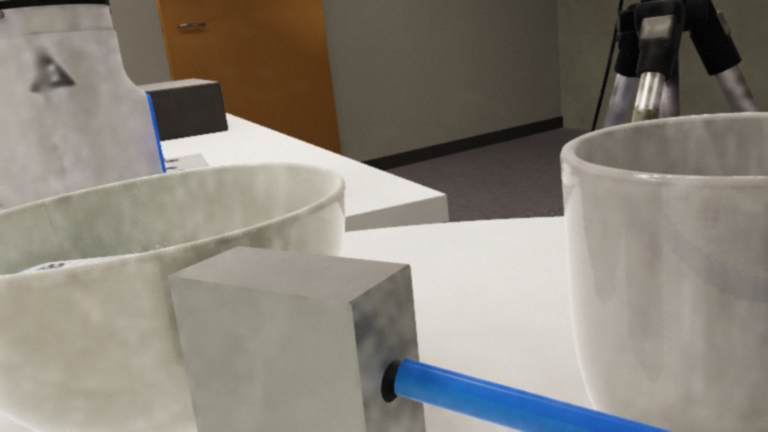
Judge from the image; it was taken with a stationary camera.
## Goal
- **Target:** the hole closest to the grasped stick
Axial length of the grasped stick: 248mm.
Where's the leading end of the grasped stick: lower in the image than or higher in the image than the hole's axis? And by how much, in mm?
higher, 1 mm
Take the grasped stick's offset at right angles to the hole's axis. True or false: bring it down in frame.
True
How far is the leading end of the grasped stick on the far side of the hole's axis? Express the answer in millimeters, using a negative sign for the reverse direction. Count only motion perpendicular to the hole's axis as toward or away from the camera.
-1
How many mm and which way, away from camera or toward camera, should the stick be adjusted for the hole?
1 mm away from the camera.
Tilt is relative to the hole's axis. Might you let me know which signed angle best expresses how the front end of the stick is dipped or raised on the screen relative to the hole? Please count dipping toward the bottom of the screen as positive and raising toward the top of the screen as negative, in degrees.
-3.9°
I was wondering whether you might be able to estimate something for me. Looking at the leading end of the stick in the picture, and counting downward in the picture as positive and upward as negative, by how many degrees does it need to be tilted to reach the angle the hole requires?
+3.9°
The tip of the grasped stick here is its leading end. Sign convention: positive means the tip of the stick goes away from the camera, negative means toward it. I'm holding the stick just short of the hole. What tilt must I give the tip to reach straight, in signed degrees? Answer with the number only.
9.4
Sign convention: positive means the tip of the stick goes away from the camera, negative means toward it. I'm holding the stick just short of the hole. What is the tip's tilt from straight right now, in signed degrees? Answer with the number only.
-9.4
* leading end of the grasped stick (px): (401, 376)
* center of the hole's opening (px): (393, 380)
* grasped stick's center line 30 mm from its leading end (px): (542, 418)
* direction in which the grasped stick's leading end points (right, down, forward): [-0.90, -0.17, 0.41]
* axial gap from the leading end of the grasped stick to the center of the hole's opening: 2 mm
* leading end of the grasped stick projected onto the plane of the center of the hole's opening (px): (391, 374)
